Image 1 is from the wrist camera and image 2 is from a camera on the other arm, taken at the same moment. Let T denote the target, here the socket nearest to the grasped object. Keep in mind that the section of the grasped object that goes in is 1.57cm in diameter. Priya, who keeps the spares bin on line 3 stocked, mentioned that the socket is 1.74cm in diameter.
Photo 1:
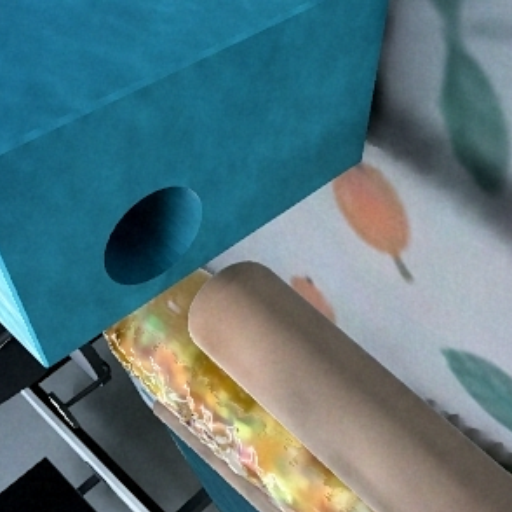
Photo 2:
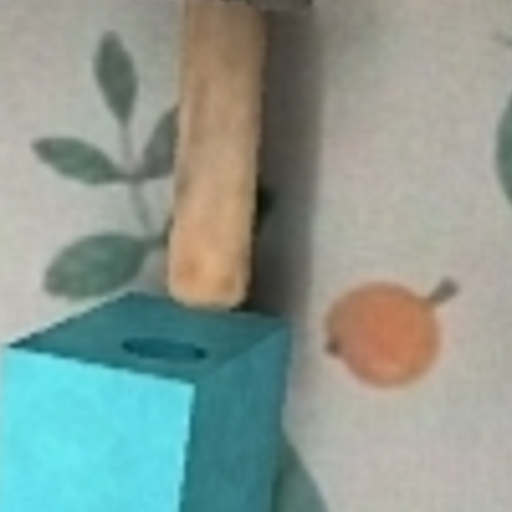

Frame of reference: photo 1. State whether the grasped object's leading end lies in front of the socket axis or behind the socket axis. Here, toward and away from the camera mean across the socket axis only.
Behind
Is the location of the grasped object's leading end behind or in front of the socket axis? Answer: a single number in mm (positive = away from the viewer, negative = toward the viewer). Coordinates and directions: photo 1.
7.3
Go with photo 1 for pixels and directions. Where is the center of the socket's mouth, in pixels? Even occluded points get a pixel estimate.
(155, 237)
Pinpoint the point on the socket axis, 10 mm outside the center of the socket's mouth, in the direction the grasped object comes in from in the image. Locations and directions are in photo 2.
(169, 300)
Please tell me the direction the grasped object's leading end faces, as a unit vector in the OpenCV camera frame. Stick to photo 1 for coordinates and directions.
[-0.74, -0.61, 0.29]
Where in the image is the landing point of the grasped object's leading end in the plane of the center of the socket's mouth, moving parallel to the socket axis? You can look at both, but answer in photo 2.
(201, 353)
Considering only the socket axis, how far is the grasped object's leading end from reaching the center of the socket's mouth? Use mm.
9.0 mm
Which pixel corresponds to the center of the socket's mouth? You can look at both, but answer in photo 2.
(164, 349)
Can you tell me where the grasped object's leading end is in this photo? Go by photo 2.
(205, 308)
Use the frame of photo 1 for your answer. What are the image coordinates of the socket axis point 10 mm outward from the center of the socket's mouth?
(201, 277)
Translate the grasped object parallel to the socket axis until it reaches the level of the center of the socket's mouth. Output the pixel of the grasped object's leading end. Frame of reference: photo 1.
(176, 255)
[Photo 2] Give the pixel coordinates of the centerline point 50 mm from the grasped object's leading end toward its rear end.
(222, 51)
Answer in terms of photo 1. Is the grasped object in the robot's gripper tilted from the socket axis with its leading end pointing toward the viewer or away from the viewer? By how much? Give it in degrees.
Away, 1°
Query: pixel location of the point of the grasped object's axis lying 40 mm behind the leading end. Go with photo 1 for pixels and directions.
(409, 463)
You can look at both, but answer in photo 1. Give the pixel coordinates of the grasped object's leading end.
(215, 290)
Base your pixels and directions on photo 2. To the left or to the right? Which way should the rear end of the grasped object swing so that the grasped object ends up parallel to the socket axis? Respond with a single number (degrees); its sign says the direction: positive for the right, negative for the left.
1
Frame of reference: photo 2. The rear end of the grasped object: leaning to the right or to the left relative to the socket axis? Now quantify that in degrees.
Left, 1°
